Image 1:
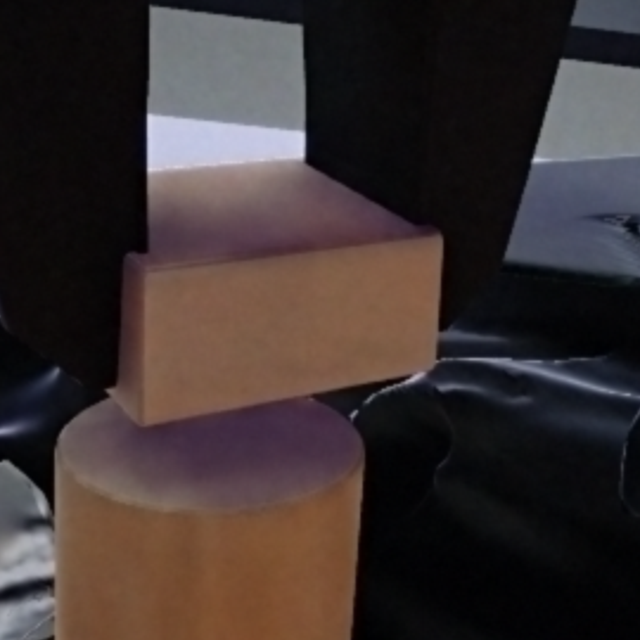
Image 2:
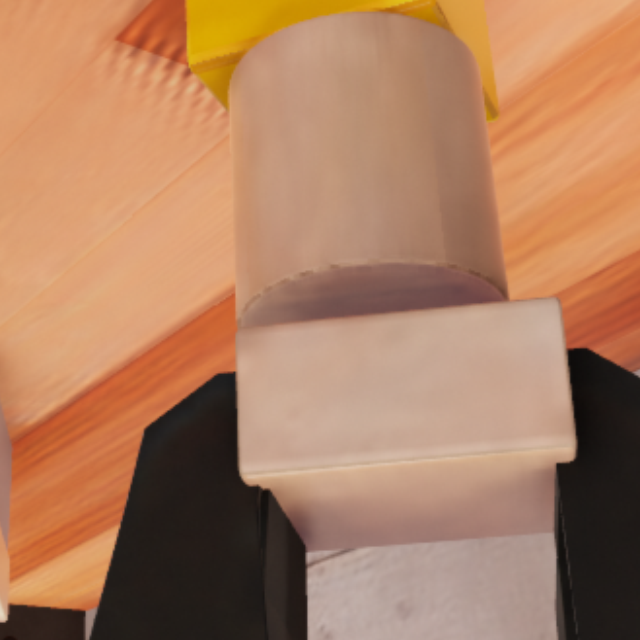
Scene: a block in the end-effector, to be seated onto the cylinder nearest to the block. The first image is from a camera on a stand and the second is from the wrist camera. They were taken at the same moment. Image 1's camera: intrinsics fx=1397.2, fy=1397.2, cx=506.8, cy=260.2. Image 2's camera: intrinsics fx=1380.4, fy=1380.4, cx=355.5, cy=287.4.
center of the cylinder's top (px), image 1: (213, 438)
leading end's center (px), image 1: (231, 344)
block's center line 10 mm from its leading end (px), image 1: (233, 248)
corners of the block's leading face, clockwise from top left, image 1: (31, 316), (298, 278), (438, 374), (141, 433)
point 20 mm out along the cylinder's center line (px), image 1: (221, 240)
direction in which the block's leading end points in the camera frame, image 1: [-0.08, 0.94, 0.32]
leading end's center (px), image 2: (410, 365)
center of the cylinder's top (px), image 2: (373, 323)
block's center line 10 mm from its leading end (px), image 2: (416, 461)
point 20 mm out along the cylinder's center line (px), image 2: (388, 506)
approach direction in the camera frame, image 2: [-0.07, -0.90, 0.43]
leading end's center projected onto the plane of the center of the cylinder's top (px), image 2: (404, 299)
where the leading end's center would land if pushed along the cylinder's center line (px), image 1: (228, 412)
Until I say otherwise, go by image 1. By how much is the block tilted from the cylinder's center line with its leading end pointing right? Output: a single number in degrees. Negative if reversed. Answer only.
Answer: 1
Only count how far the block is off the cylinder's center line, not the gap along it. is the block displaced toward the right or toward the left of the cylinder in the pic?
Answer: toward the right
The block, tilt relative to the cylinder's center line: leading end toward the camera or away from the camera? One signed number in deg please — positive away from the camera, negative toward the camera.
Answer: 1
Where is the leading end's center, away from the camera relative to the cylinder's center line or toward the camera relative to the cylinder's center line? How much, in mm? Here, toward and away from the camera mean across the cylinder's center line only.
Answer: 6 mm away
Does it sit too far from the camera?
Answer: Yes.
